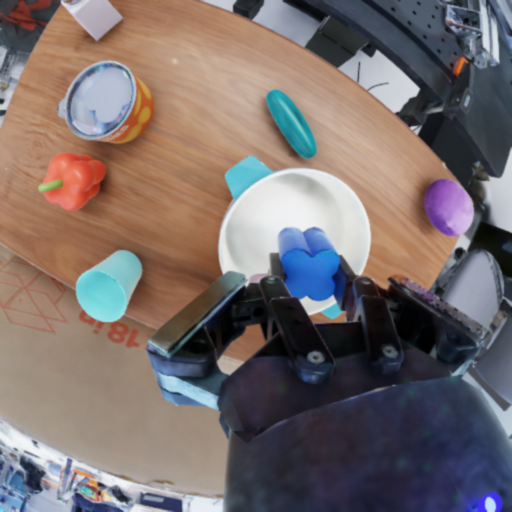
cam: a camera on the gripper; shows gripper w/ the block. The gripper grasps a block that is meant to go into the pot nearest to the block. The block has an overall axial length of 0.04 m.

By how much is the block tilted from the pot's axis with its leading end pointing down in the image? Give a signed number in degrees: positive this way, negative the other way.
-5

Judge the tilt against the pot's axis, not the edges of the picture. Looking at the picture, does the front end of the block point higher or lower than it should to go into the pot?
higher

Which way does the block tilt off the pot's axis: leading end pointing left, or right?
right

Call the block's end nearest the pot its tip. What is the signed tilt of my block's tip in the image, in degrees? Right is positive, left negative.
8°

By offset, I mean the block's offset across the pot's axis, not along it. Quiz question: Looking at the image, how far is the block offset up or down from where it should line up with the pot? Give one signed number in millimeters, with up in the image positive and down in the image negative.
+2.5 mm

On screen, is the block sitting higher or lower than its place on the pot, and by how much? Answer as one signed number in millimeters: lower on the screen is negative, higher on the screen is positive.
+2.5 mm
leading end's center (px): (301, 249)
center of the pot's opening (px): (300, 250)
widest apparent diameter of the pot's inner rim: 151 px
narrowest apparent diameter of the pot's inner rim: 138 px
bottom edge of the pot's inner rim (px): (295, 316)
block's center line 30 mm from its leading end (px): (307, 268)
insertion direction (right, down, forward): [-0.12, -0.34, 0.93]
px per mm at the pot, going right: 1.2
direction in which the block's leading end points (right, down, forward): [0.03, -0.43, 0.90]
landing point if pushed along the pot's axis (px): (299, 247)
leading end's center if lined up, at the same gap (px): (303, 253)
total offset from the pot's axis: 0.0030 m
